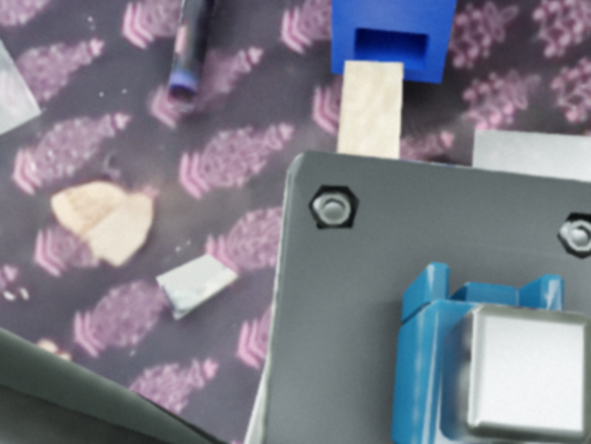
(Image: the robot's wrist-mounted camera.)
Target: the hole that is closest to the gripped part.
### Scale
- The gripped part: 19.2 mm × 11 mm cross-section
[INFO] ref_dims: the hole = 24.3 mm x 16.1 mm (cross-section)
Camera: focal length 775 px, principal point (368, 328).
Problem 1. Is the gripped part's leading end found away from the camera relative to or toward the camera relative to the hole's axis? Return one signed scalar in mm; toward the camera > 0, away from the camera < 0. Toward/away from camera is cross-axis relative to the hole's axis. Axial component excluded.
-8
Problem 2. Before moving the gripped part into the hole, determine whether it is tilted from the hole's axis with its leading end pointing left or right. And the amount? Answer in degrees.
Left, 1 degree
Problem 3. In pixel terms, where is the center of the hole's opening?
(390, 49)
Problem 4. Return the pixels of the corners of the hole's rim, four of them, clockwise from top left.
(354, 27), (430, 34), (424, 70), (353, 63)
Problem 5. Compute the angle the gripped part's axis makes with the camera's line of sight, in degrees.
47 degrees
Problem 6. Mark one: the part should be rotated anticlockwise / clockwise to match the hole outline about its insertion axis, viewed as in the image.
clockwise
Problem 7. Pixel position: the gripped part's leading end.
(374, 72)
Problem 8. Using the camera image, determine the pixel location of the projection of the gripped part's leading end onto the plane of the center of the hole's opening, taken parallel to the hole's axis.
(374, 65)
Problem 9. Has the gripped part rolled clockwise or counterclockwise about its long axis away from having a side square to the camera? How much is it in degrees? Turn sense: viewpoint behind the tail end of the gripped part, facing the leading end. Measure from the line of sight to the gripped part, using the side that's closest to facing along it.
Counterclockwise, 3 degrees
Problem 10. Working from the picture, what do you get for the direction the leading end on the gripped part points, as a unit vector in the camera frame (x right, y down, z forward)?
[0.06, -0.91, 0.42]
